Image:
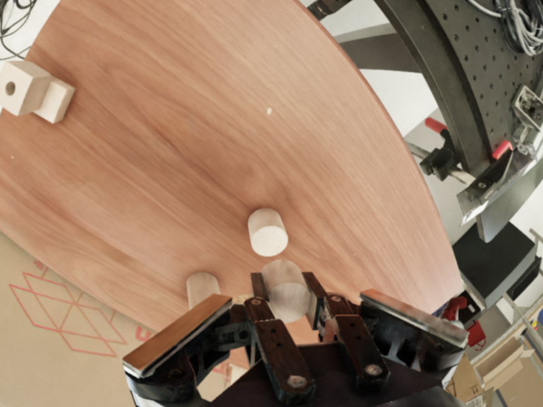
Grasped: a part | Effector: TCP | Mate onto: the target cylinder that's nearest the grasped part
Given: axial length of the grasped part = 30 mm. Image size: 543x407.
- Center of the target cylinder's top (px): (269, 242)
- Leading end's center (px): (279, 278)
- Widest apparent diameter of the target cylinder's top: 37 px
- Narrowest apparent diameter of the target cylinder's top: 30 px
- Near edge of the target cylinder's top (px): (265, 226)
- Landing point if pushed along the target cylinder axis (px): (270, 245)
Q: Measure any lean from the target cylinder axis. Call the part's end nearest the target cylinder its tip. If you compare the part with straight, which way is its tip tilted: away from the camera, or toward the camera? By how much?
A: Away from the camera, 14.0 degrees
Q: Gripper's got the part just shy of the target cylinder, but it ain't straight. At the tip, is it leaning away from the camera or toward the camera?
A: Away
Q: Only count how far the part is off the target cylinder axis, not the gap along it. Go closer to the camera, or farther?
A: Closer.
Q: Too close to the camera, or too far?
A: Too far.
